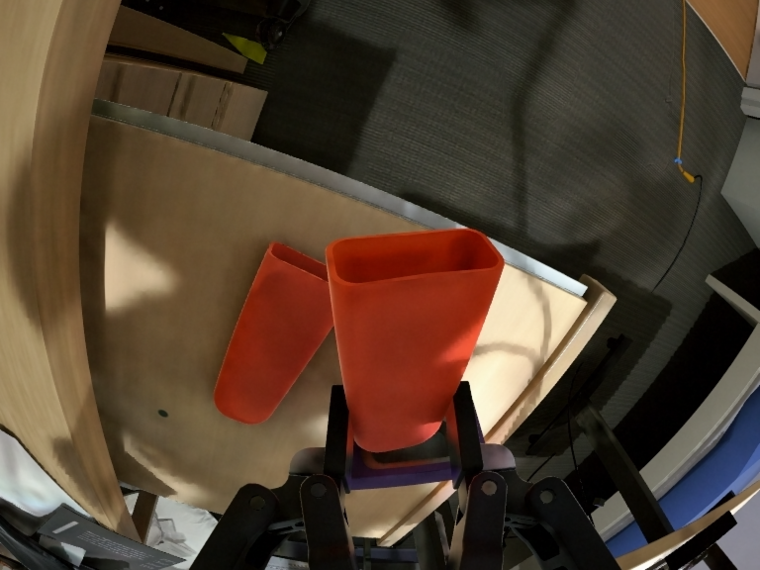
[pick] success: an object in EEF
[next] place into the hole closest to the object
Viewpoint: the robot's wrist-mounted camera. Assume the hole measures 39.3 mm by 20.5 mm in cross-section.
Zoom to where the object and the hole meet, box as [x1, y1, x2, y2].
[230, 210, 590, 570]
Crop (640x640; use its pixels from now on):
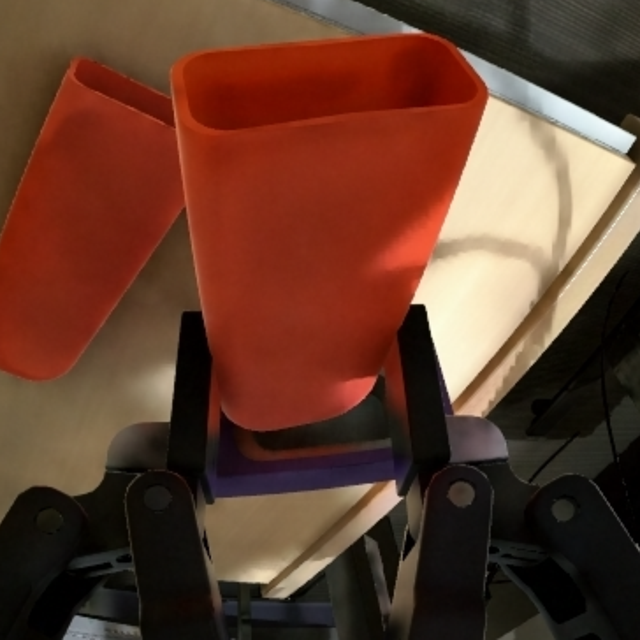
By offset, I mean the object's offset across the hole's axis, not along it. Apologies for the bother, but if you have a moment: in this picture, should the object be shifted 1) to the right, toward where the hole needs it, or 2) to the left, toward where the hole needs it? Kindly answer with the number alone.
1
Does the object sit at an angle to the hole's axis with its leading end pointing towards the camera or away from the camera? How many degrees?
towards, 1°
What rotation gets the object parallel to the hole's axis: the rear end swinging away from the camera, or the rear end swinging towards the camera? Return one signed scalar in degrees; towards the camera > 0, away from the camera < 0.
1
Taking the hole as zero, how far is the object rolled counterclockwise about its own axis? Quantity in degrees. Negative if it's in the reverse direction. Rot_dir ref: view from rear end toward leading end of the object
6
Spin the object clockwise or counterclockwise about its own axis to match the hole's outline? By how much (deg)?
clockwise, 6°
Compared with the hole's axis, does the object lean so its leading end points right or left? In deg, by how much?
right, 1°
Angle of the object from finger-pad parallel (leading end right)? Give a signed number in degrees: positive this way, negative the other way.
-3
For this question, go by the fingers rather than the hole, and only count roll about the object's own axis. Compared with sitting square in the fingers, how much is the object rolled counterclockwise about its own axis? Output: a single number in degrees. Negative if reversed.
13
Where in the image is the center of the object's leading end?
[290, 402]
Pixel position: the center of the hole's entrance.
[324, 411]
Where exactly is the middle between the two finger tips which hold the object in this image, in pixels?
[303, 329]
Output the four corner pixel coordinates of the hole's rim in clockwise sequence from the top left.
[247, 383], [387, 370], [402, 436], [254, 452]
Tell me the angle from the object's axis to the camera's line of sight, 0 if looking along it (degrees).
26°
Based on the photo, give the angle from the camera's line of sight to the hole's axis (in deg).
25°
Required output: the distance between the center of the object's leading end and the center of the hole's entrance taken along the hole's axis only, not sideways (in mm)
2.9 mm
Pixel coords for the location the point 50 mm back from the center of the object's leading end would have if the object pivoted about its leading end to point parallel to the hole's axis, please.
[308, 297]
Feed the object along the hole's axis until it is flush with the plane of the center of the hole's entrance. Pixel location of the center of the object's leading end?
[289, 406]
